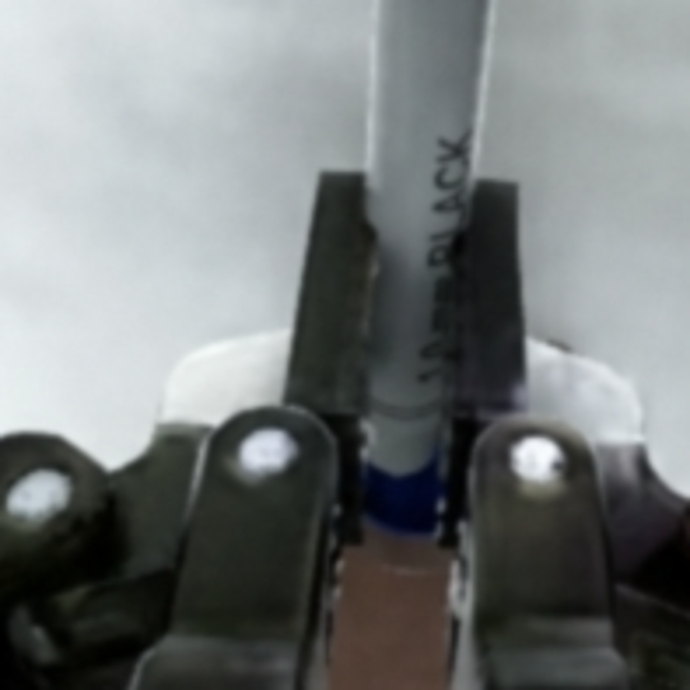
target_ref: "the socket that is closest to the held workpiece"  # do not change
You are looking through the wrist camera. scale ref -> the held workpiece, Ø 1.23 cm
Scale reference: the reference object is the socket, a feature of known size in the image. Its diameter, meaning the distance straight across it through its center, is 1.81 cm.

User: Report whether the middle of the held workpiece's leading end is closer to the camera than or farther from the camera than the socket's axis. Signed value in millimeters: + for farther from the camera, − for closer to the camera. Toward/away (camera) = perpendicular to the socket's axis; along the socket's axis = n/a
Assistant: 0
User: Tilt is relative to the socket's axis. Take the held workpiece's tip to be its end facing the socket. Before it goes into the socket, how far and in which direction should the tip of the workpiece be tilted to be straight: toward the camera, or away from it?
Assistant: 10.6° toward the camera
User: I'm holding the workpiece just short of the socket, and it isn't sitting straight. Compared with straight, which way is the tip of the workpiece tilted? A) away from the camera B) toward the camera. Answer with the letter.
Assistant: A
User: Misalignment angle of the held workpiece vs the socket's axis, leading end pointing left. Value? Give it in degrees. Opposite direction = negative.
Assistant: -0.3
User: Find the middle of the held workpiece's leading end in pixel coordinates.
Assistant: (397, 473)
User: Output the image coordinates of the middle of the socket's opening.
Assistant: (418, 483)
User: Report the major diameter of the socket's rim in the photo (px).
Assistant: 131
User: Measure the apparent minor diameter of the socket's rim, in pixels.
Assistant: 93
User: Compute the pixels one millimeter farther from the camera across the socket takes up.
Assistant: 5.2
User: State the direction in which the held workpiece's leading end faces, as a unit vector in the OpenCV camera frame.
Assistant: [-0.10, 0.70, 0.70]
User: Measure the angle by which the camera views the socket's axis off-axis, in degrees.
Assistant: 45.3
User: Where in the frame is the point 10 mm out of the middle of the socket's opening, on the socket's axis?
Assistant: (424, 429)
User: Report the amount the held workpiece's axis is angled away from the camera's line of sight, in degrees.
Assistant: 35.1
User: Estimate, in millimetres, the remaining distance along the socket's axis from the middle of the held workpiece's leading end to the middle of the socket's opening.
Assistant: 2 mm
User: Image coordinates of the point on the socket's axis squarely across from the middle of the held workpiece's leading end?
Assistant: (419, 473)
